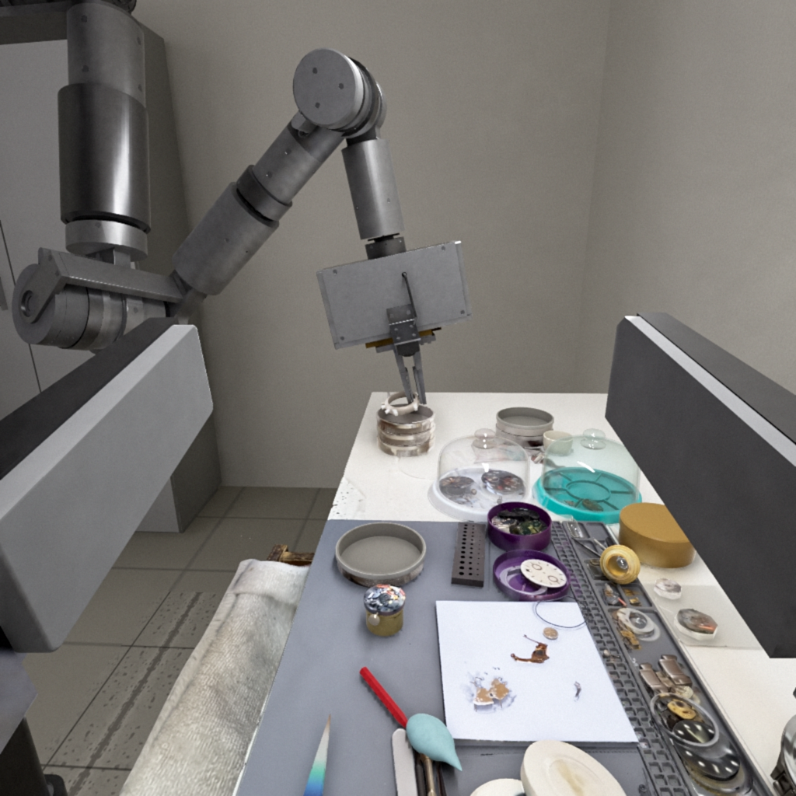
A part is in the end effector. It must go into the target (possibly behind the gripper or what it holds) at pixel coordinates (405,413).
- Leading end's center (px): x=402, y=405
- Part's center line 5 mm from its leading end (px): x=402, y=402
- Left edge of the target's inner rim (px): x=377, y=413
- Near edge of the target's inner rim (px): x=405, y=423
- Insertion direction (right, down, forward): [0.01, 0.95, 0.31]
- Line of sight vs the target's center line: 70.1°
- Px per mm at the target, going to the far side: 0.3
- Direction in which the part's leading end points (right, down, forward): [0.17, 0.84, 0.52]
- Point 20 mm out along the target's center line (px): x=405, y=396
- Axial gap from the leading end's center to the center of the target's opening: 7.9 mm
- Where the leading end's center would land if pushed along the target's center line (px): x=402, y=412
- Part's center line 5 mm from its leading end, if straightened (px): x=402, y=401

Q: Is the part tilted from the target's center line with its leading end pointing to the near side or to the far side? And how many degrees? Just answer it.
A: Far side, 13.4°

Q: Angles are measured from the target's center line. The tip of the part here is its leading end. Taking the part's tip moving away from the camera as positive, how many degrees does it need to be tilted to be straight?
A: -13.4°

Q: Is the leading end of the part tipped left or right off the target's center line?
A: Right

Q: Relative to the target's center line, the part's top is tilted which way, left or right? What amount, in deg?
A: Left, 9.1°

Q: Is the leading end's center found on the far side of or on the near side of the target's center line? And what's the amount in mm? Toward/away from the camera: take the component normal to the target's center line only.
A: Unclear from this view: somewhere between 8.0 mm to the near side and 6.0 mm to the far side. I'd look again from closer, or from another side.
